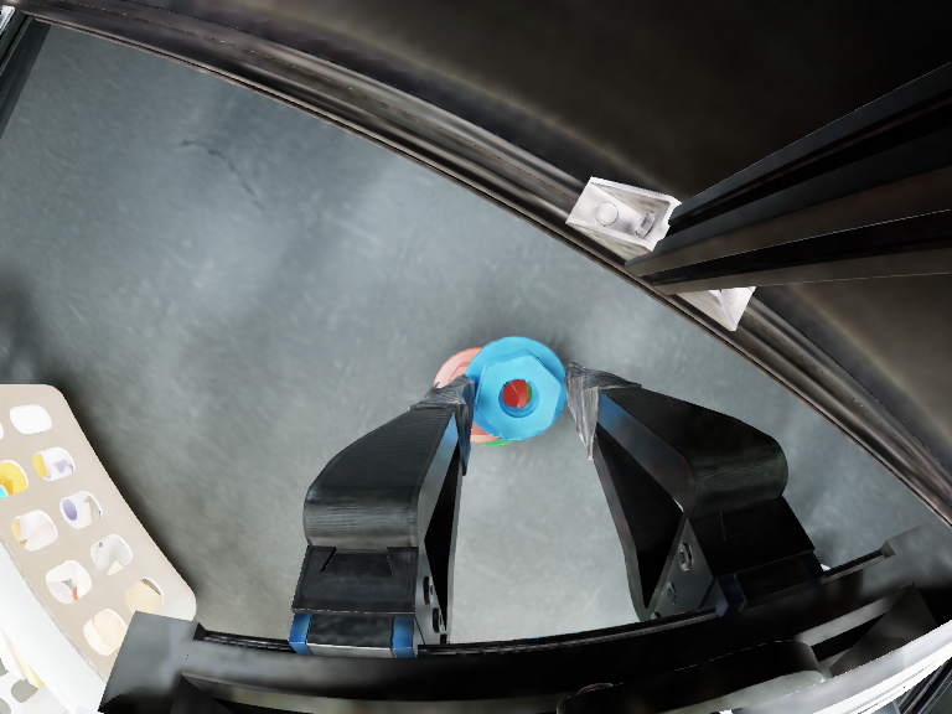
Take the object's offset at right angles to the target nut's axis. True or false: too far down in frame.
False
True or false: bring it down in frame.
True
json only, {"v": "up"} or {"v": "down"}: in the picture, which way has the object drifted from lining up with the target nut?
{"v": "up"}
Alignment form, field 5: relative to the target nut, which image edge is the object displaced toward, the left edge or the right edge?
Right edge
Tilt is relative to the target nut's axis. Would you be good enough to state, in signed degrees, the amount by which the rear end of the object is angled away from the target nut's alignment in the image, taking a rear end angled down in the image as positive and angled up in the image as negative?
+4°
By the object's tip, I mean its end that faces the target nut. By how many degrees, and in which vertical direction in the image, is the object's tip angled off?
4° up
